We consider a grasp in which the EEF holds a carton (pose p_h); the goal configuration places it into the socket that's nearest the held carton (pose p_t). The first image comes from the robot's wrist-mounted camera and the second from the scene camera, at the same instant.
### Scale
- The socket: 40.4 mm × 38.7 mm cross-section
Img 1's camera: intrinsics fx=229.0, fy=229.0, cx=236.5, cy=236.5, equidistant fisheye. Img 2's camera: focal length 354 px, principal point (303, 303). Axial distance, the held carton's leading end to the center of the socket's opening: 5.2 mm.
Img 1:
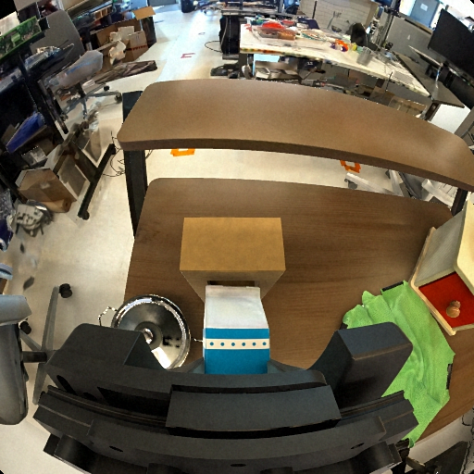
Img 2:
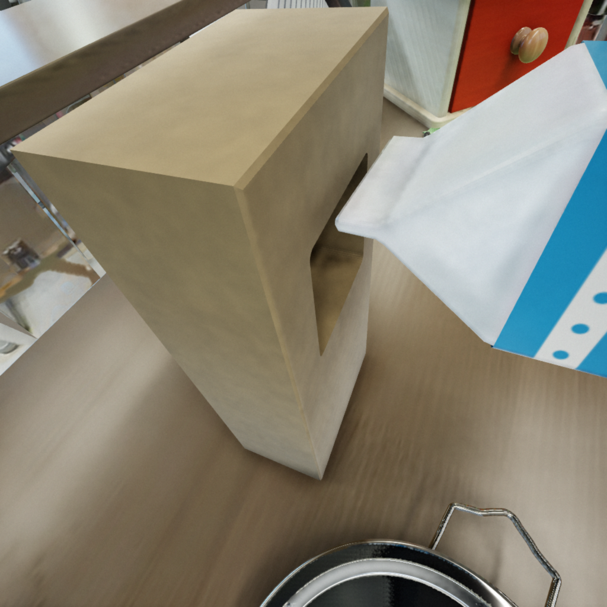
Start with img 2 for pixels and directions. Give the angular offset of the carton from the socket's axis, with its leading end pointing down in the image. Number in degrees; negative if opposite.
0
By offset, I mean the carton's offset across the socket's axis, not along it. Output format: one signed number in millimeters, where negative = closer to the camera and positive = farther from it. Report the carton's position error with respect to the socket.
-16.4
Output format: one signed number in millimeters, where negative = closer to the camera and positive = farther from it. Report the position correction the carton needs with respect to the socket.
16.4
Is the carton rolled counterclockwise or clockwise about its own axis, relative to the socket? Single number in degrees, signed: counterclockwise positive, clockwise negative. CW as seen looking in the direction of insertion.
-7
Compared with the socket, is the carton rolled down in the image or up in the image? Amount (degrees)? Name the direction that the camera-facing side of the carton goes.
7° up
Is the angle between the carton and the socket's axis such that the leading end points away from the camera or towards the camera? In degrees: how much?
0°
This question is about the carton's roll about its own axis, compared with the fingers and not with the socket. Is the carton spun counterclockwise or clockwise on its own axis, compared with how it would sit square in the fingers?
clockwise
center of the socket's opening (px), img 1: (232, 286)
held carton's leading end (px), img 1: (233, 286)
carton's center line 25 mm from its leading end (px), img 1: (233, 321)
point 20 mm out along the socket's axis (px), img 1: (233, 310)
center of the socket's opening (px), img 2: (343, 258)
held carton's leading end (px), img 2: (365, 175)
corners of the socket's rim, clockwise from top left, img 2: (368, 148), (363, 258), (320, 358), (307, 257)
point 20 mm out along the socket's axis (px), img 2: (421, 275)
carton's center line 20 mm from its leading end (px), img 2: (471, 190)
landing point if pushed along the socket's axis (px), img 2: (341, 172)
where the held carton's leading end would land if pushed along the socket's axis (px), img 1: (233, 278)
